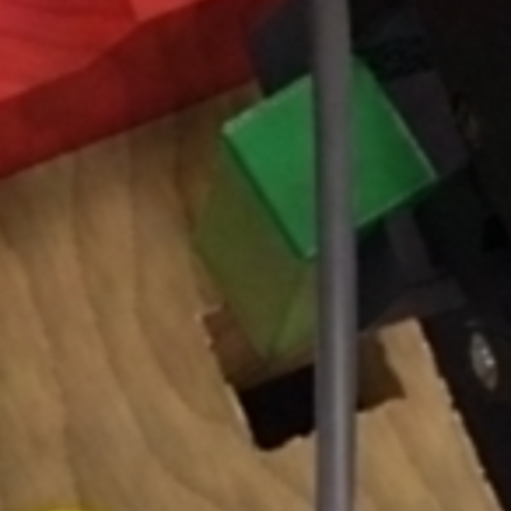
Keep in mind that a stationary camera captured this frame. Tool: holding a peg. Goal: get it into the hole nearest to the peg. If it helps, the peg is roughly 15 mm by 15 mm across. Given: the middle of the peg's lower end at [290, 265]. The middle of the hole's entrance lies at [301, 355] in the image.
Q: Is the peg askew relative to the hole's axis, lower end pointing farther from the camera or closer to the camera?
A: Farther
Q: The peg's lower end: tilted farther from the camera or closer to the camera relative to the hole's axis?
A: Farther
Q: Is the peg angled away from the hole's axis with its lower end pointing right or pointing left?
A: Left
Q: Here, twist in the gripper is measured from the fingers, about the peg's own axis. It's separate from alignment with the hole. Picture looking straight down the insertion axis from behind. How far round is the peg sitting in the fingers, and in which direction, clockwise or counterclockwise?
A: 13° counterclockwise
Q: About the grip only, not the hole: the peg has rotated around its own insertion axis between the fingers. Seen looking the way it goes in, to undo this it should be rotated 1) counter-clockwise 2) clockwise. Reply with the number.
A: 2
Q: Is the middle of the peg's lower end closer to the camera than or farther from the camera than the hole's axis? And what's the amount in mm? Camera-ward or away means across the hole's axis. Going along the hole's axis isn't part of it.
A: 7.3 mm farther
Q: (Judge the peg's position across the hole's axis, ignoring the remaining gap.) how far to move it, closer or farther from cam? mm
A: closer, 7.3 mm
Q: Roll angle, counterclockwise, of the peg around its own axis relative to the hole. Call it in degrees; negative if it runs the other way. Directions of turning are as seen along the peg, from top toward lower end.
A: 10
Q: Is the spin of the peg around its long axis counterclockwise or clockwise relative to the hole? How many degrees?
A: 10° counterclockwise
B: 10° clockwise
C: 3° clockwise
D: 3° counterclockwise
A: A
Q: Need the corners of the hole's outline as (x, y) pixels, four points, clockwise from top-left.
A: [199, 315], [343, 258], [403, 395], [259, 452]
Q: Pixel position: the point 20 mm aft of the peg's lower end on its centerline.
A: [304, 226]
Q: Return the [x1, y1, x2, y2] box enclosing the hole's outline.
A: [199, 258, 403, 452]
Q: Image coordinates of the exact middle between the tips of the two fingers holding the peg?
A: [384, 162]
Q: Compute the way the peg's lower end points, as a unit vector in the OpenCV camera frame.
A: [-0.08, 0.15, 0.99]
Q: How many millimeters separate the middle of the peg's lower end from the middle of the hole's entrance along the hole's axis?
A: 6.4 mm
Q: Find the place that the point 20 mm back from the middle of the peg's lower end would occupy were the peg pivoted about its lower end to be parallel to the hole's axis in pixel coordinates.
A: [291, 197]
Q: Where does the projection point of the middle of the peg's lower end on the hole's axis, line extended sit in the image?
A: [301, 335]
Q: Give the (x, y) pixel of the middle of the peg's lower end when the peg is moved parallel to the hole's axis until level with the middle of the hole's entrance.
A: [289, 286]
